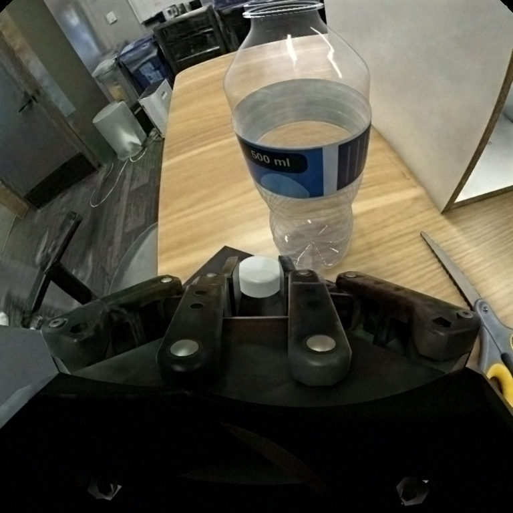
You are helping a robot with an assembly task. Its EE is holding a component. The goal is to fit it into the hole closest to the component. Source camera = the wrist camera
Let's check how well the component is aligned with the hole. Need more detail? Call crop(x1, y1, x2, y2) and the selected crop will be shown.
crop(210, 250, 310, 350)
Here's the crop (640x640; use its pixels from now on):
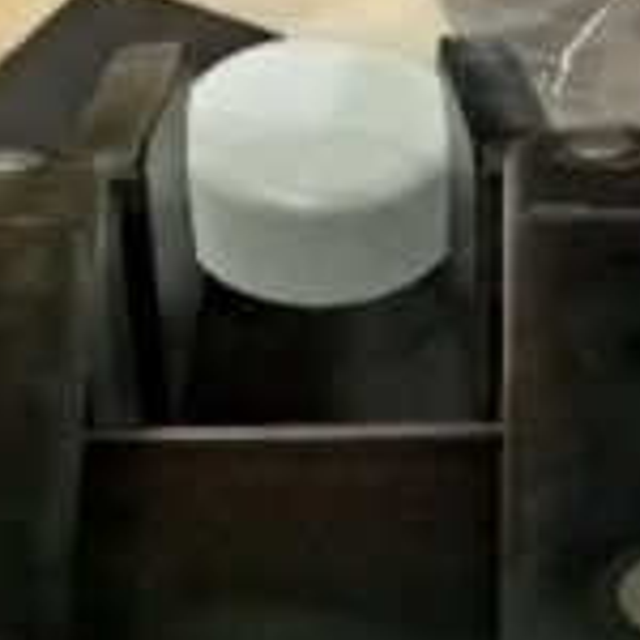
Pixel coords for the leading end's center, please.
(322, 209)
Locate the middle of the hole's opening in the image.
(333, 272)
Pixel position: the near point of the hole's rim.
(317, 363)
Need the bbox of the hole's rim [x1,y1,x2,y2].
[203, 188, 463, 366]
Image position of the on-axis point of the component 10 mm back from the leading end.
(318, 120)
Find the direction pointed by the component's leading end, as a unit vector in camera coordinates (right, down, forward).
[0.04, 0.83, 0.55]
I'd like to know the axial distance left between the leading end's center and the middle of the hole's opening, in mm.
14.5
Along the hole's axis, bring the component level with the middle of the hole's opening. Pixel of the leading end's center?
(301, 324)
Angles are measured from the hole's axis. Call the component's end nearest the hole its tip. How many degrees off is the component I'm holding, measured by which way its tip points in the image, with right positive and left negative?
9.6°
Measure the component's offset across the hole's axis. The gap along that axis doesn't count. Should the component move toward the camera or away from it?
away
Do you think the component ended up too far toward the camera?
Yes
